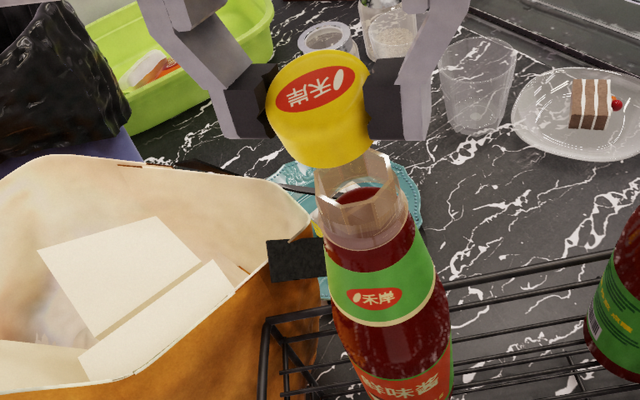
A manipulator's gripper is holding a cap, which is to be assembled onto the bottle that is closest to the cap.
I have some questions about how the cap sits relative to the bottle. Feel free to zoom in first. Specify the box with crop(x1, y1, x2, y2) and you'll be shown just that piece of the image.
crop(240, 60, 430, 250)
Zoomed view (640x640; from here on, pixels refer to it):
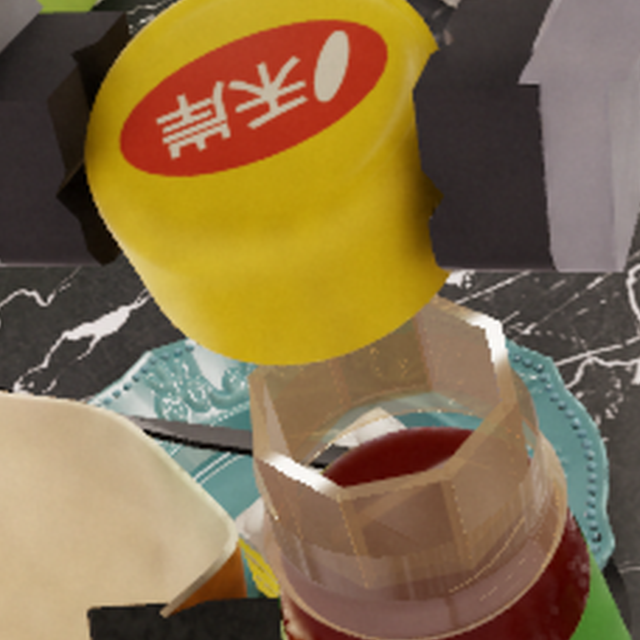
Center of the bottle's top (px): [378, 388]
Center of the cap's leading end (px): [307, 217]
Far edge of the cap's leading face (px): [269, 92]
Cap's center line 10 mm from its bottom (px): [276, 149]
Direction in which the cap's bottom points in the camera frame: [0.28, 0.44, 0.85]
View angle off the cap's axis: 38°
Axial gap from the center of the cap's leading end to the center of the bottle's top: 11.7 mm
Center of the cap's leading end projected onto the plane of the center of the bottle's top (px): [333, 306]
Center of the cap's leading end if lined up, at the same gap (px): [354, 299]

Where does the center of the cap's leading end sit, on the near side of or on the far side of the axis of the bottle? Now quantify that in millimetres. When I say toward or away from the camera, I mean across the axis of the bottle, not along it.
Far side, 11.8 mm

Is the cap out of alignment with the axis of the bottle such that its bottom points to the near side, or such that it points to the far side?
Far side

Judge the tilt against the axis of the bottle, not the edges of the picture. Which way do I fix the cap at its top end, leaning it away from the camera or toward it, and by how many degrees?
Away from the camera, 11°
